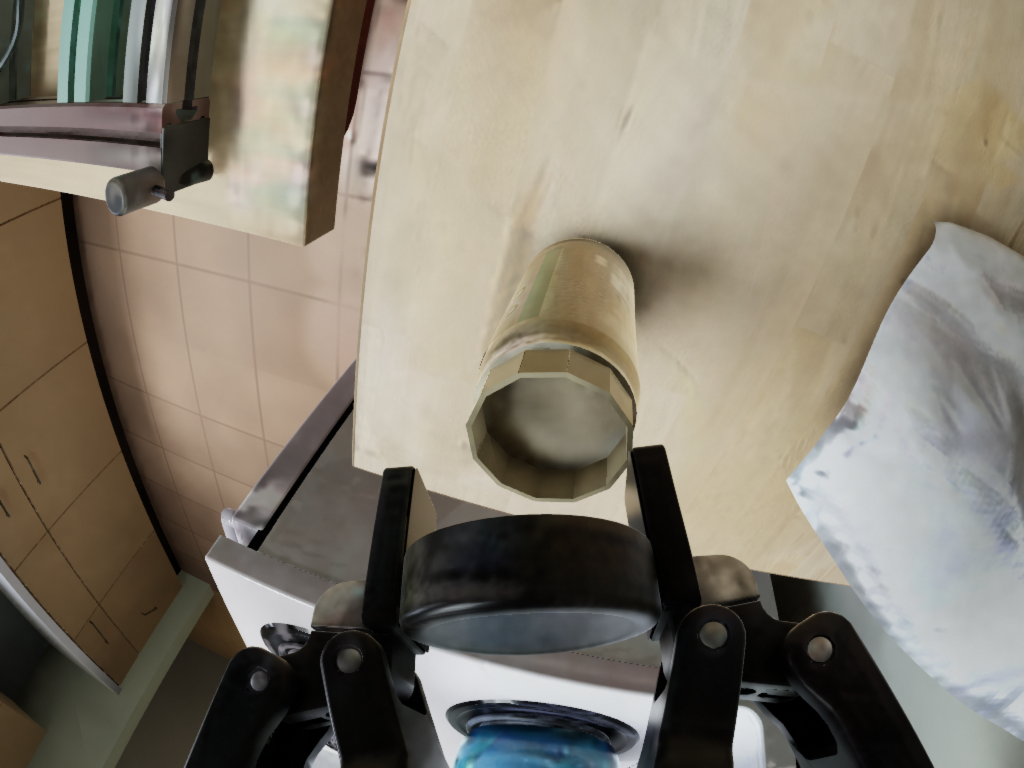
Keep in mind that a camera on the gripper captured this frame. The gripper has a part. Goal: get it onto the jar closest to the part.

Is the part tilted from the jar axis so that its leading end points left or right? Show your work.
Leading end at (528, 562)
10 mm back along its center line: (530, 610)
If it were straight, that would be at (520, 603)
The difference has a component of 11.4 px right
At about 5.36 px/mm, that's 11.4 / 5.36 = 2.1 mm
Its rear end leans asin(2.1 / 10) = 12° that way, so its leading end points left
Final answer: left
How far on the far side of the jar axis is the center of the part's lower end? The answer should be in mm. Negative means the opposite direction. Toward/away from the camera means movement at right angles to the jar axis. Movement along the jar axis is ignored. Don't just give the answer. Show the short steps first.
Leading end at (528, 562), jar at (548, 444)
Gap along the axis ≈ 37.1 mm
Pushed straight on, it lands at (549, 445)
Its miss has a component of 0.9 px away from the camera
Scale that way ≈ 3.05 px/mm
Offset = 0.9 / 3.05 = 0.3 mm
Final answer: 0.3
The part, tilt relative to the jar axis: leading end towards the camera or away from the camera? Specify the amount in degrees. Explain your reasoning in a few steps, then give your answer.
If it were straight, the part would be seen about 53° from end-on
It's seen about 69° from end-on
Its rear end leans 69 - 53 = 16° away from the camera, so its leading end points towards the camera
Final answer: towards, 16°
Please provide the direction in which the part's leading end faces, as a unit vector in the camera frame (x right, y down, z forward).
[-0.03, -0.75, 0.66]
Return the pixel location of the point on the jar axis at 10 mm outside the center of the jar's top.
(544, 470)
